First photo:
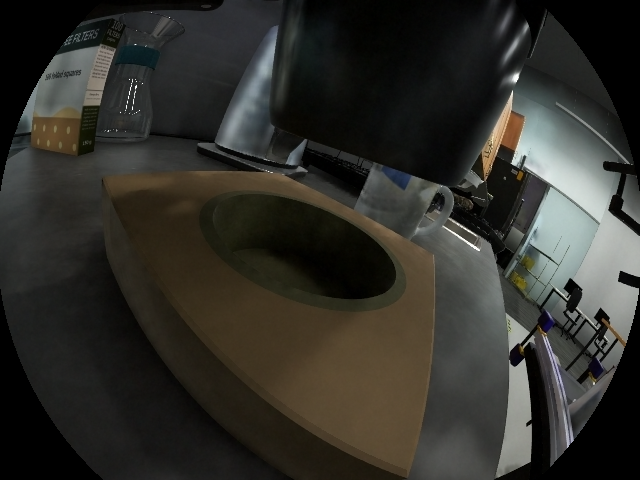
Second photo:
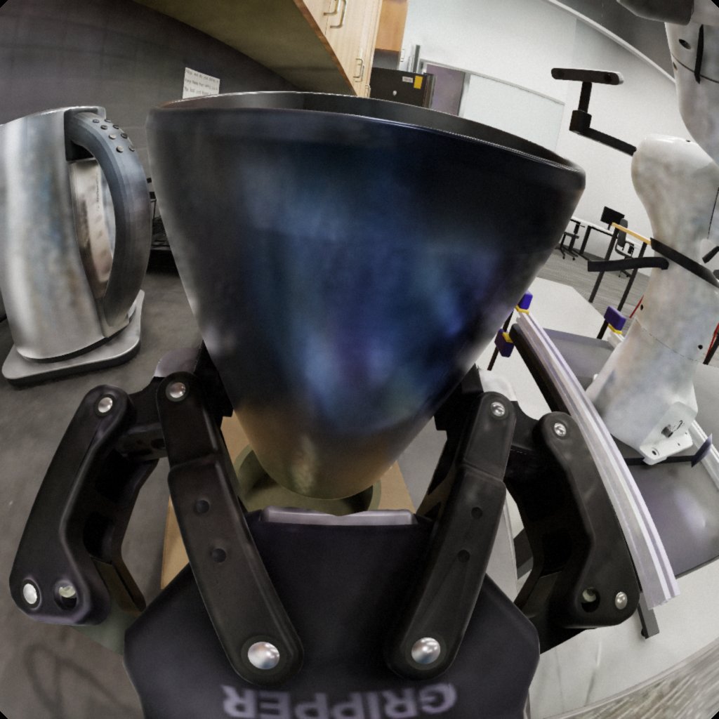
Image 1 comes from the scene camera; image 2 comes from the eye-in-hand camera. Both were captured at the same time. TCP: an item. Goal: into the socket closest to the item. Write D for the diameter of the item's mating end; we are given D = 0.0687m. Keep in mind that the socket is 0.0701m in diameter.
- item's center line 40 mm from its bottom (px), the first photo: (402, 32)
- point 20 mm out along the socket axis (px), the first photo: (330, 181)
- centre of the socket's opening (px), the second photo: (304, 481)
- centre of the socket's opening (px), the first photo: (310, 231)
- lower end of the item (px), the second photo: (324, 437)
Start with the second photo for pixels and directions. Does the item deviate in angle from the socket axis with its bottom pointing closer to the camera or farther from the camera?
farther
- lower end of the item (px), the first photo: (366, 145)
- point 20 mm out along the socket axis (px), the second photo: (305, 457)
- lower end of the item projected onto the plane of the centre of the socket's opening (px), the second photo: (320, 483)
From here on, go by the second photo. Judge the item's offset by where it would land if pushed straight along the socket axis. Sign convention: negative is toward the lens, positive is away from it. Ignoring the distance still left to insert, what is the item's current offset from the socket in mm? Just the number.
-1
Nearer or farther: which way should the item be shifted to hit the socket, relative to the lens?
Farther
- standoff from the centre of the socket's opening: 35 mm
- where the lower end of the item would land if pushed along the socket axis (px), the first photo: (324, 243)
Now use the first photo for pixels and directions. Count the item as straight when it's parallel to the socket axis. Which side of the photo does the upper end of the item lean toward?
The left.
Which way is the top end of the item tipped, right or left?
It's tipped left.
